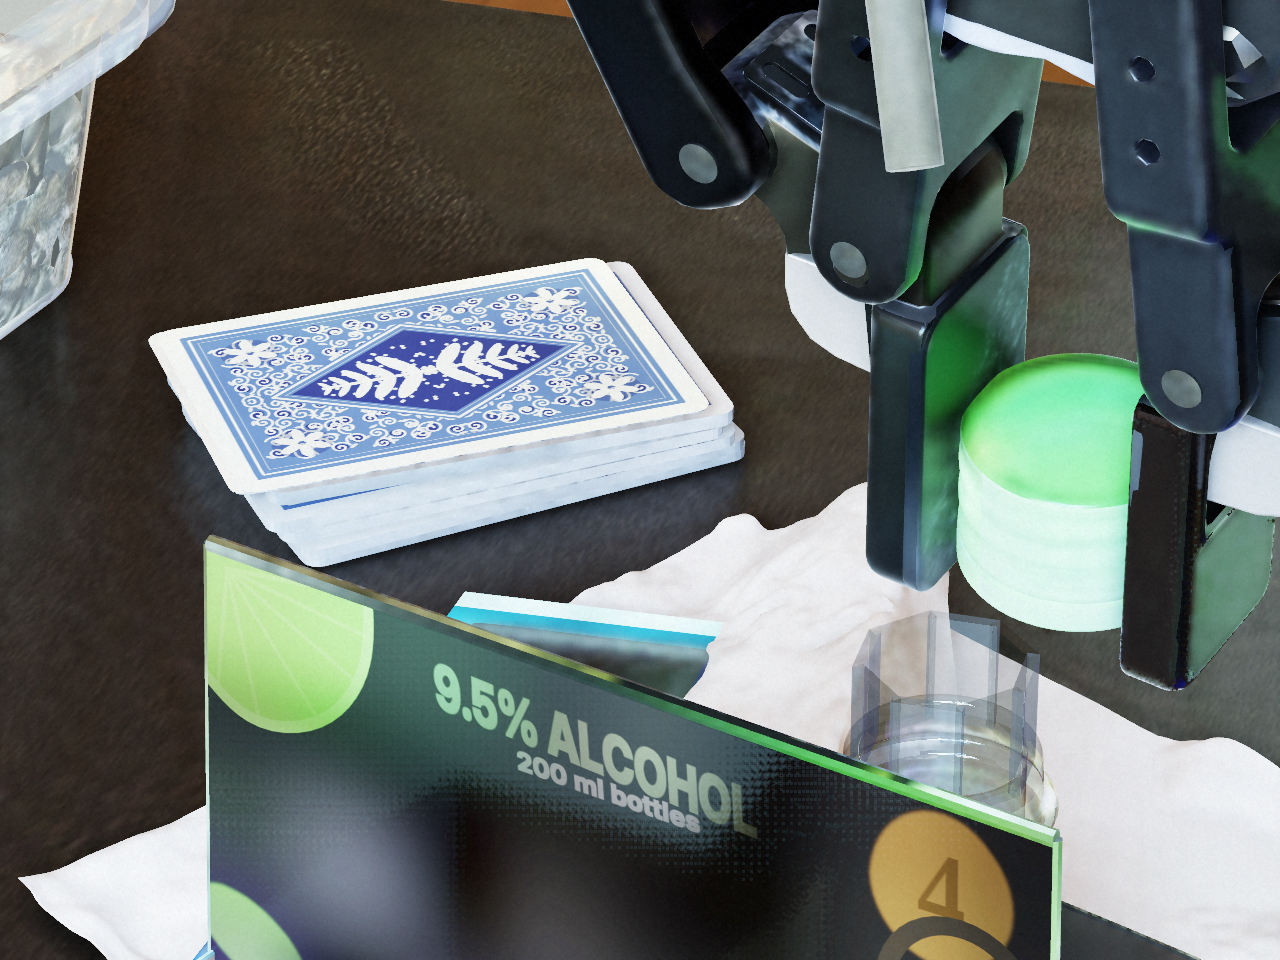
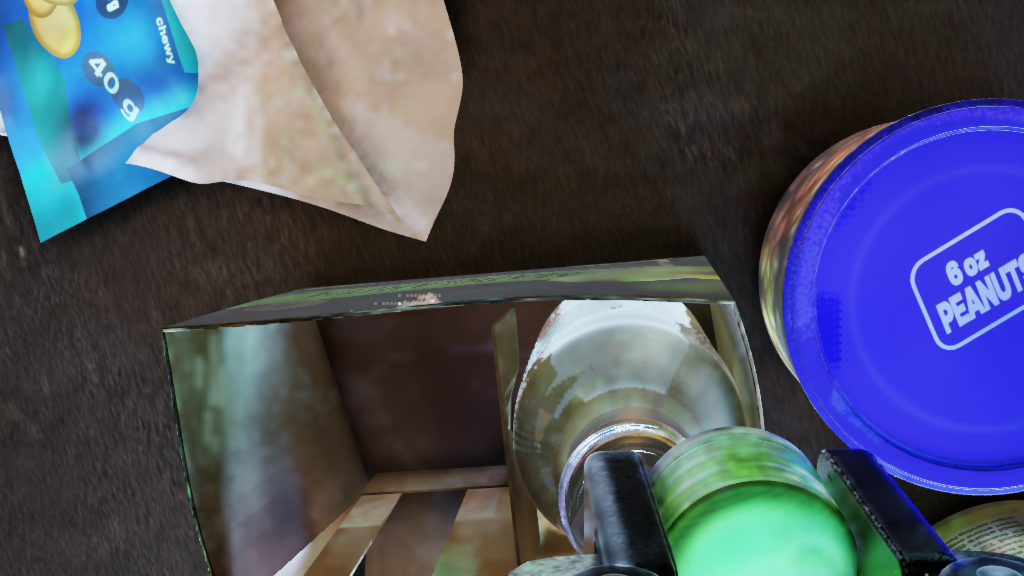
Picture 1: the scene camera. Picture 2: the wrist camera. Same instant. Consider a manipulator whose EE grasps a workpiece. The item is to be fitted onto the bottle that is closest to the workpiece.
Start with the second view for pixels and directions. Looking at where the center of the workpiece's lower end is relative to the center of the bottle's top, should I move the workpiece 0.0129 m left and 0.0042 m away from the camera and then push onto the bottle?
No. Tilt the workpiece's rear end 2.2° left and 10.2° towards the camera, pivoting on its leading end. Then make that move, and slide it straight on.
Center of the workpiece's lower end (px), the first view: [1076, 552]
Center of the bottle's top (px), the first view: [946, 660]
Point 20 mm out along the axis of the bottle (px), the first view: [951, 503]
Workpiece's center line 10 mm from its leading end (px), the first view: [1079, 481]
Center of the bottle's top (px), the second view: [640, 533]
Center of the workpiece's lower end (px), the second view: [730, 514]
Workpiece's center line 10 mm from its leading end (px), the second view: [744, 548]
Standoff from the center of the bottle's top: 0.0141 m
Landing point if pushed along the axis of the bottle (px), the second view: [719, 487]
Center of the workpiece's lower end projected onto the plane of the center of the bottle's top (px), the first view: [1071, 662]

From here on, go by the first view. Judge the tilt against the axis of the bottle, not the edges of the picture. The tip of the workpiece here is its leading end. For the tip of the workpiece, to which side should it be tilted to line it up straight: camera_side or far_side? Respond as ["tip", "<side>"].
["tip", "camera_side"]
